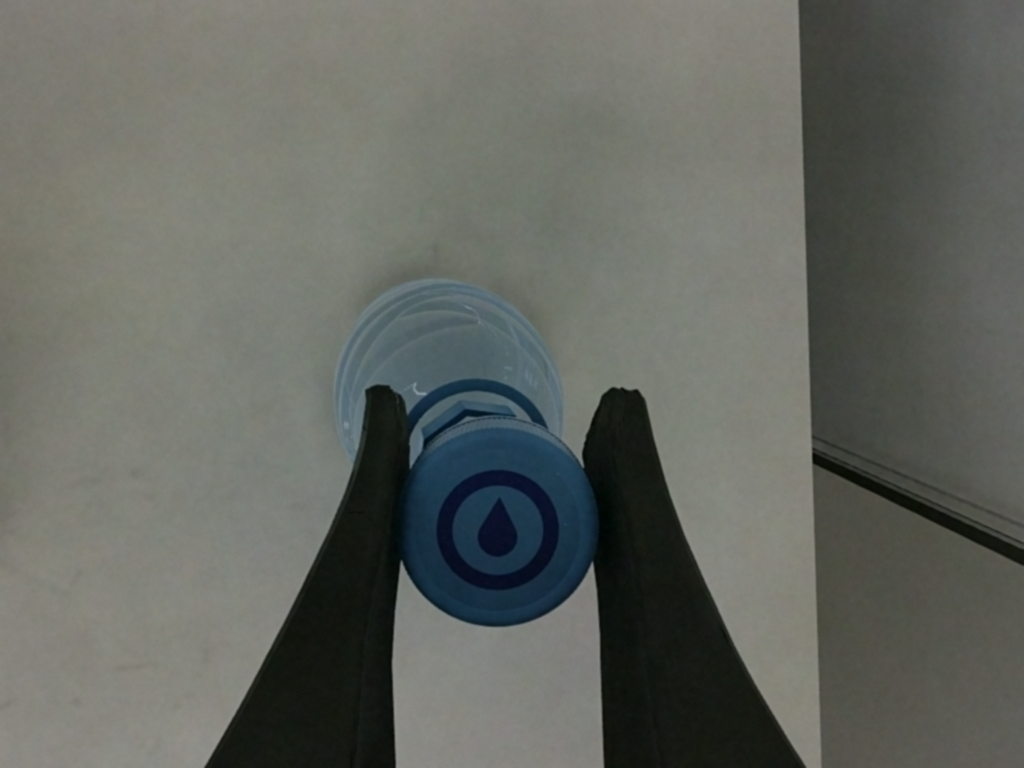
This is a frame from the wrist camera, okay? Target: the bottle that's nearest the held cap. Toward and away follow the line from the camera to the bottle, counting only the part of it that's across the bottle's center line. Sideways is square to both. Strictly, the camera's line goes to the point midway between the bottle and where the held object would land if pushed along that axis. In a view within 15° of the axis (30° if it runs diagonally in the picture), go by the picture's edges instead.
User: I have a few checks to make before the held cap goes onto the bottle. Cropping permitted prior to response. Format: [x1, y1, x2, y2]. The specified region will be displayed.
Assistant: [310, 320, 650, 660]
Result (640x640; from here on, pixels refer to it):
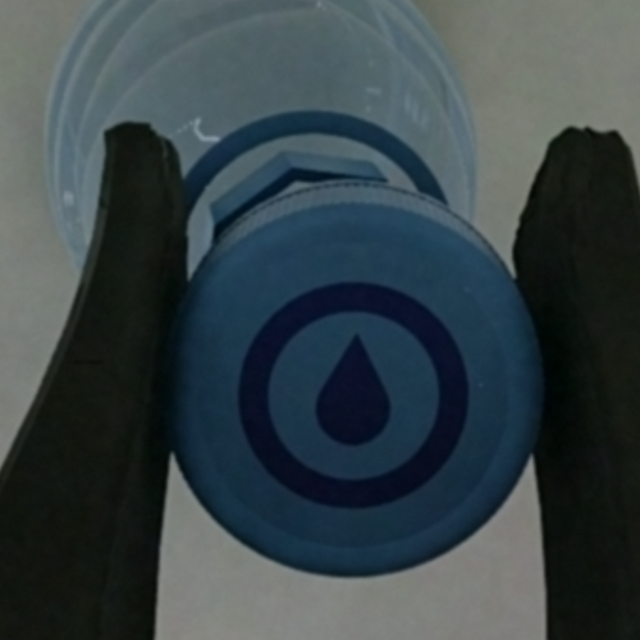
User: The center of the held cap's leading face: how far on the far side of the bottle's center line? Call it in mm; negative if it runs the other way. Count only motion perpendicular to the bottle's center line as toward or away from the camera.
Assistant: 0.2
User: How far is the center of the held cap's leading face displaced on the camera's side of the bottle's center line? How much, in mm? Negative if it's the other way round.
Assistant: -0.2
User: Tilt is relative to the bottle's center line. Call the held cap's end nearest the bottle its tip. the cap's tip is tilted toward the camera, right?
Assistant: no
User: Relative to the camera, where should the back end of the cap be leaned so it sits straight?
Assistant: Away from the camera
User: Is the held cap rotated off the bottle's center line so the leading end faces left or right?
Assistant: Right
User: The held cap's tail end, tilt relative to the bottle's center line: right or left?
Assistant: Left
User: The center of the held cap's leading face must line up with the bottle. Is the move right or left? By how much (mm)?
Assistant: Right, 0.2 mm
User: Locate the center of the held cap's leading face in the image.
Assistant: [351, 356]
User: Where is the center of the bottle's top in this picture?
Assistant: [321, 285]
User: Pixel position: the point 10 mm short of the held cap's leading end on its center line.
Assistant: [353, 385]
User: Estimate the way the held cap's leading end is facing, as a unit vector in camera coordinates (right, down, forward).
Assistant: [-0.03, -0.08, 1.00]
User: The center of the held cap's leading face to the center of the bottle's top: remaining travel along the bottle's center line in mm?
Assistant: 22.7 mm
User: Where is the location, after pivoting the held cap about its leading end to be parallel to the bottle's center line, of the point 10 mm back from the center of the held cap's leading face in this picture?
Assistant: [368, 395]
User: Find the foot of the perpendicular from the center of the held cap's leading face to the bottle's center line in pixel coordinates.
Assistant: [352, 353]
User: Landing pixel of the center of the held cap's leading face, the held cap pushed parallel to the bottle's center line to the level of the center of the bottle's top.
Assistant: [320, 288]
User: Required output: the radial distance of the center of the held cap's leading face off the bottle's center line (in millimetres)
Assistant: 0.3 mm
